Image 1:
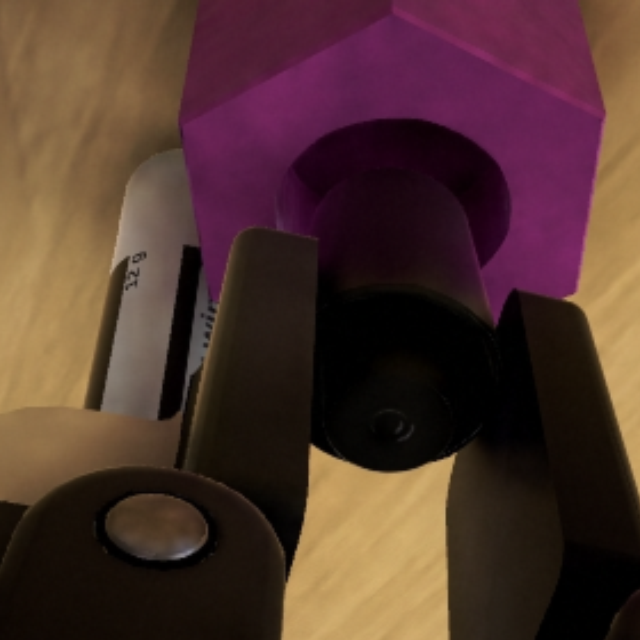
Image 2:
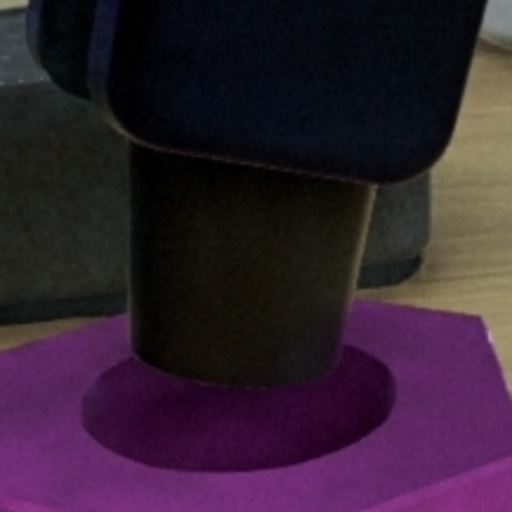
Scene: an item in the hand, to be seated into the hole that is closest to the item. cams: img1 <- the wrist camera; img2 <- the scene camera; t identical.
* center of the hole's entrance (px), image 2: (236, 396)
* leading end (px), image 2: (233, 353)
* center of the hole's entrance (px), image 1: (393, 216)
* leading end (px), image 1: (389, 237)
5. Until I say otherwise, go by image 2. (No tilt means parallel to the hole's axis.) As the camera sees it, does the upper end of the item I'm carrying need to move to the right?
No
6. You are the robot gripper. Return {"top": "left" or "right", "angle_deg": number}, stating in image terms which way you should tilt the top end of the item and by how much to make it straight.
{"top": "left", "angle_deg": 9}
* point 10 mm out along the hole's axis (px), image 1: (395, 288)
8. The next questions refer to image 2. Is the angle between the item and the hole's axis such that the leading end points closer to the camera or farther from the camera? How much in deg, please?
closer, 6°
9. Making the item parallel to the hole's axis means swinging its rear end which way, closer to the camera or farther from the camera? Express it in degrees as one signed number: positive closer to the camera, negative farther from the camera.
+6
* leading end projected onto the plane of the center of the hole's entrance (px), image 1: (389, 215)
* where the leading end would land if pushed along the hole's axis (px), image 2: (235, 394)
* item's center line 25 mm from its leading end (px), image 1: (389, 403)
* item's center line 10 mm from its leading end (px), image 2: (247, 215)
